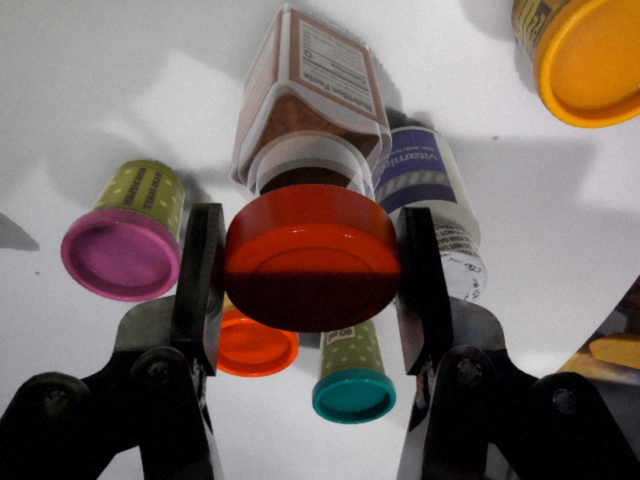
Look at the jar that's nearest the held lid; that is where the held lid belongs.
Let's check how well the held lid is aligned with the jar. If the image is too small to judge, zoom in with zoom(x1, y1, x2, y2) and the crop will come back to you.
zoom(180, 20, 500, 340)
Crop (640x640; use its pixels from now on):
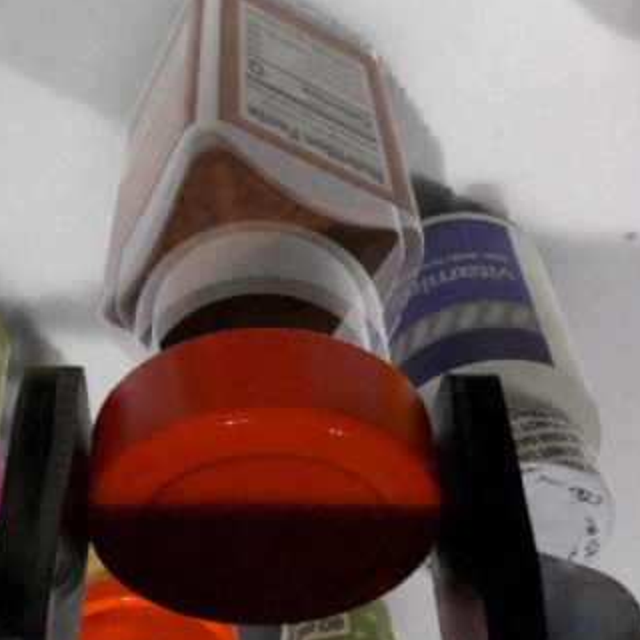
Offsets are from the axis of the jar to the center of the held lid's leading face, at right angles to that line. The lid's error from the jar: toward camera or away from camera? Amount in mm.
Toward camera, 3.0 mm.
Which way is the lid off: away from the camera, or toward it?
toward
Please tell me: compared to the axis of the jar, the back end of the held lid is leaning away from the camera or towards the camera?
away
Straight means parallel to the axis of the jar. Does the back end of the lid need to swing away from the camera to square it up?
No
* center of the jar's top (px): (261,390)
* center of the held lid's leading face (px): (262,450)
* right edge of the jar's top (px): (393,386)
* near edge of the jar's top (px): (258,277)
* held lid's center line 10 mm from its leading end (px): (264,511)
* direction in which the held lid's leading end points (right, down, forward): [-0.03, -0.75, 0.66]
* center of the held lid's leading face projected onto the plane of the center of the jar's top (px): (260,374)
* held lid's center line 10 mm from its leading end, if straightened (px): (264,505)
